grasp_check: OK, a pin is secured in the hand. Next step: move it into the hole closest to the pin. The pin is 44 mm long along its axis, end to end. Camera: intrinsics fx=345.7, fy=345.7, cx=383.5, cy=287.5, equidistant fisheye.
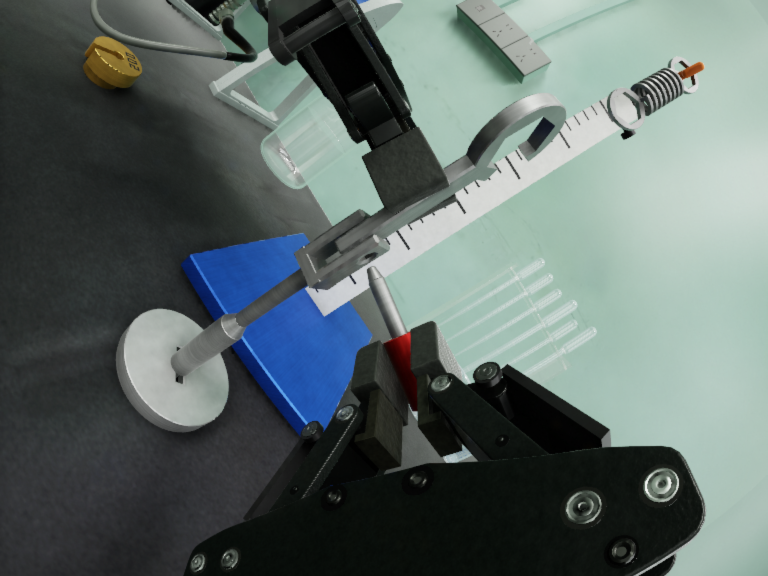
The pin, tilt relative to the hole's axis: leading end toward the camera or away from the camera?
toward
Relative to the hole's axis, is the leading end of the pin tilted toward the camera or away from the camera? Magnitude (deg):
toward, 5°
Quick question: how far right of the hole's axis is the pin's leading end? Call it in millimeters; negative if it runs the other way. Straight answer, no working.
-0.3
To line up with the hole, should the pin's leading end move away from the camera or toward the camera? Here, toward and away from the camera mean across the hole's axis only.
away
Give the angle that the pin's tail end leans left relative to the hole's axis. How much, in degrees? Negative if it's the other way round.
4
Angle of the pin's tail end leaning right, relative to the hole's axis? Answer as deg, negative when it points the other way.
-4
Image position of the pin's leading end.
(370, 267)
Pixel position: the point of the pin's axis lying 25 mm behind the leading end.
(404, 346)
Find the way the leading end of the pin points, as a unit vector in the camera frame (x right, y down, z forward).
[-0.39, -0.91, 0.12]
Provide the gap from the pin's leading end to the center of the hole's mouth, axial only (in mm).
3.8 mm
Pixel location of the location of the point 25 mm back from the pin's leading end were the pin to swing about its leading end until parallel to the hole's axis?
(410, 343)
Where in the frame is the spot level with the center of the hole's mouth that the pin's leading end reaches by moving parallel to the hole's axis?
(364, 256)
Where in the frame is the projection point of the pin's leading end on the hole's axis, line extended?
(372, 268)
